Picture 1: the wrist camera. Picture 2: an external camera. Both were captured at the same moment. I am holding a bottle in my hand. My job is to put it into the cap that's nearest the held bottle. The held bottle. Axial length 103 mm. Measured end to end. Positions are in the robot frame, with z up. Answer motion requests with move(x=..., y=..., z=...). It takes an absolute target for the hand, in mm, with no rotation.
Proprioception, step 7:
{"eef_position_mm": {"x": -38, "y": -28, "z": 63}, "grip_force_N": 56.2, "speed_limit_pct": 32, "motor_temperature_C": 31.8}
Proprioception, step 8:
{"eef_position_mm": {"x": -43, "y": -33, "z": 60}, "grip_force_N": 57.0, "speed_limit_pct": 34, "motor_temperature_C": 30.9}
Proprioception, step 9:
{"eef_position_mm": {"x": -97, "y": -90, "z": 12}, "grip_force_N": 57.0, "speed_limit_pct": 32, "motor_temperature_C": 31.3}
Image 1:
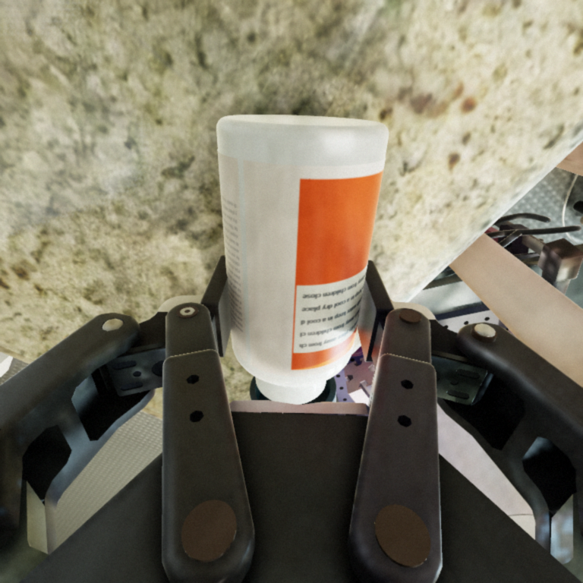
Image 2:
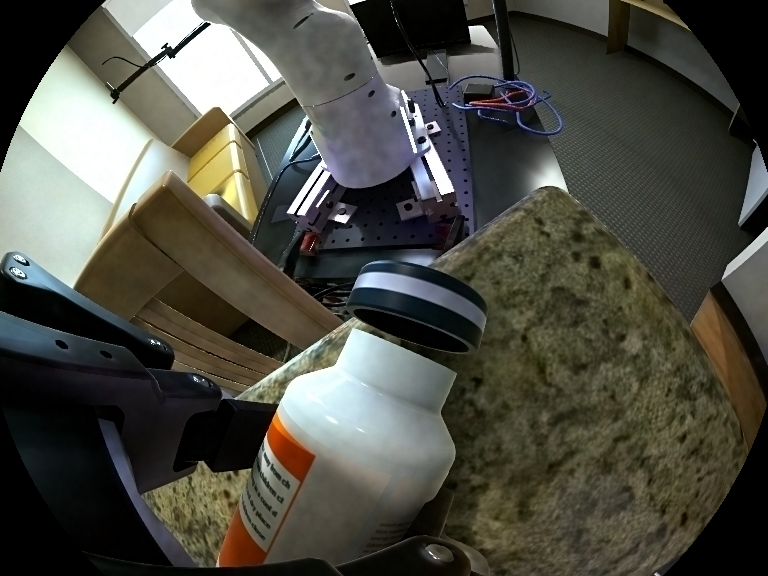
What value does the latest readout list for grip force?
57.0 N
